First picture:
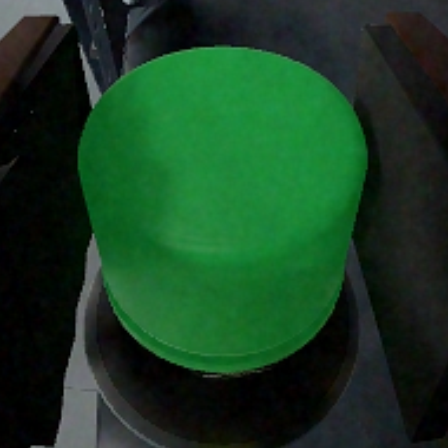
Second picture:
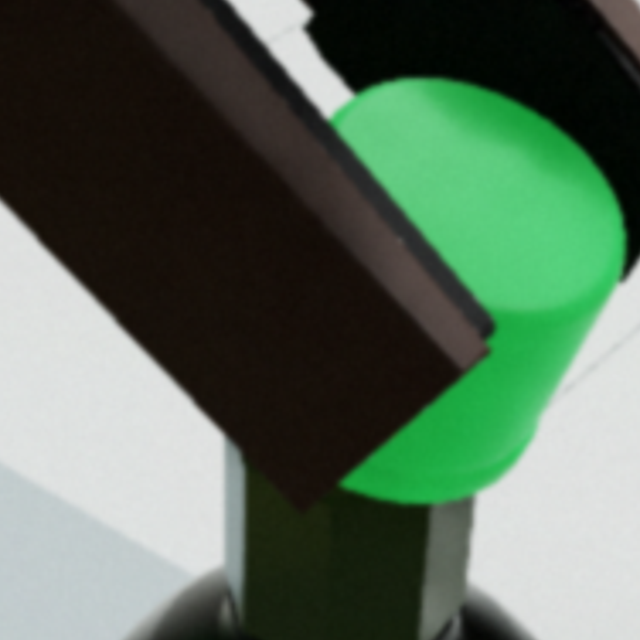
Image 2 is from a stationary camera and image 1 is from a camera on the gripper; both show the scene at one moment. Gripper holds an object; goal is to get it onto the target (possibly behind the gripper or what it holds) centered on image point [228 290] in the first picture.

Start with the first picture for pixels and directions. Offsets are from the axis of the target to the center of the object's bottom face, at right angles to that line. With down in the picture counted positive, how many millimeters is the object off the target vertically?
-2.3 mm
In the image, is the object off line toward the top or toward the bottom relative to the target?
Toward the top
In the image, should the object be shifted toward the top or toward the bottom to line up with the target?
Toward the bottom
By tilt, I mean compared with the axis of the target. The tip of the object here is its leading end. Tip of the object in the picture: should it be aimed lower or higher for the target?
higher
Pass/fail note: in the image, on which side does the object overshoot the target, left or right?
Left
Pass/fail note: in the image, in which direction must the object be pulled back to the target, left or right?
Right
